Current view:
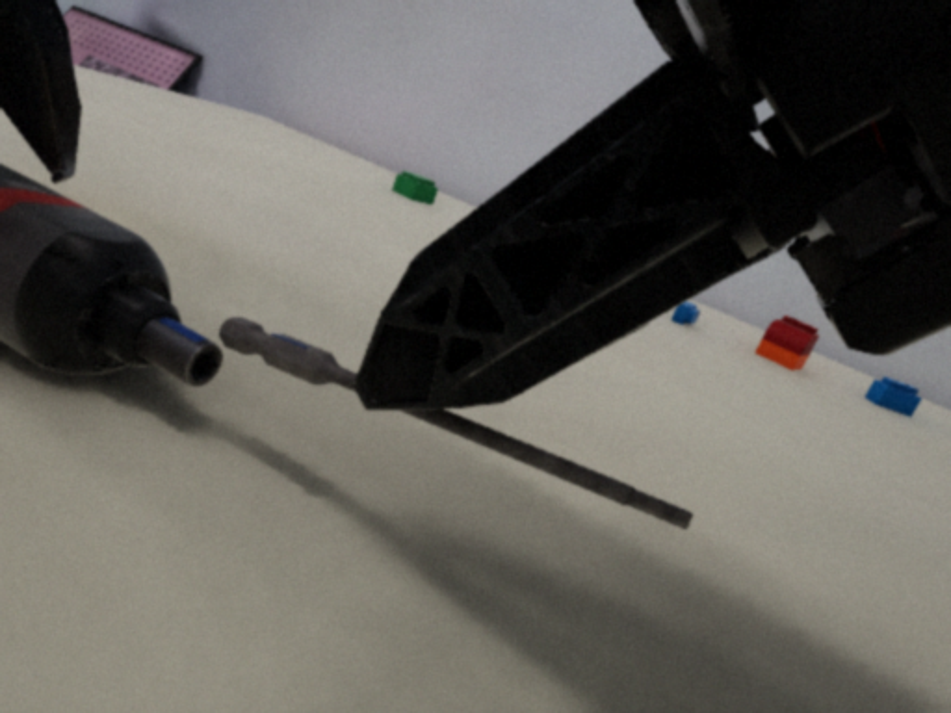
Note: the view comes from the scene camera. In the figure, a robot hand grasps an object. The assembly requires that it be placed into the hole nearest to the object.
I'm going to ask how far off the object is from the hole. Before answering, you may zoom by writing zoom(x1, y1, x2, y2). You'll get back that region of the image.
zoom(150, 220, 380, 450)
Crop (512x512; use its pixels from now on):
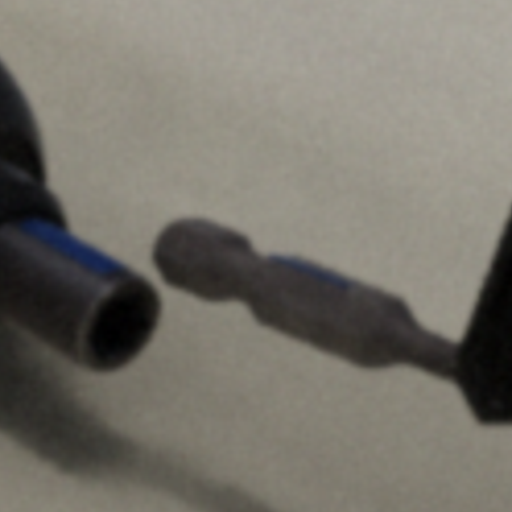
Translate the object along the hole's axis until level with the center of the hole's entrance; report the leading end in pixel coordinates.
x=162, y=239
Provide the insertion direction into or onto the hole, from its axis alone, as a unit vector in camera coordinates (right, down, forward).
[-0.85, -0.42, 0.31]
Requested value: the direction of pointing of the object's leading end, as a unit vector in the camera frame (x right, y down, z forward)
[-0.88, -0.32, 0.36]
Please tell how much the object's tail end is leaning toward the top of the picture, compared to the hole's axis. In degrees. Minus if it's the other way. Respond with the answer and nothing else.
5
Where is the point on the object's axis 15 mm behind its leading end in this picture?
x=295, y=296
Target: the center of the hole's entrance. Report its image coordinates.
x=121, y=326
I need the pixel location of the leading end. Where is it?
x=174, y=246
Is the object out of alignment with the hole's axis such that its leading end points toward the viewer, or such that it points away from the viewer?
away
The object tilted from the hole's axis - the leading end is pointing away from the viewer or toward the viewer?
away
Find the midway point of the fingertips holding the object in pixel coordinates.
x=492, y=382
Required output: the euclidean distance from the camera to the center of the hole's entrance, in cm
15.5 cm
